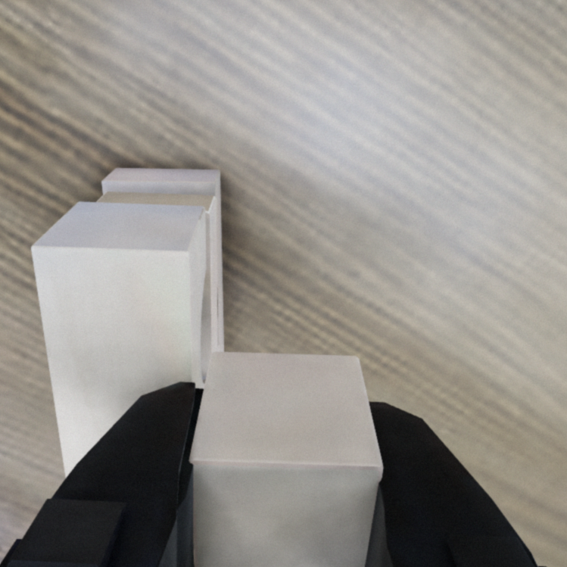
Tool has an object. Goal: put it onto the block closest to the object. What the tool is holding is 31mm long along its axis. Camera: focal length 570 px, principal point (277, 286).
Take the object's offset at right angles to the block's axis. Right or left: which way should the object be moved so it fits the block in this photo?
left
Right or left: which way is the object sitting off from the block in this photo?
right
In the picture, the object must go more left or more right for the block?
More left
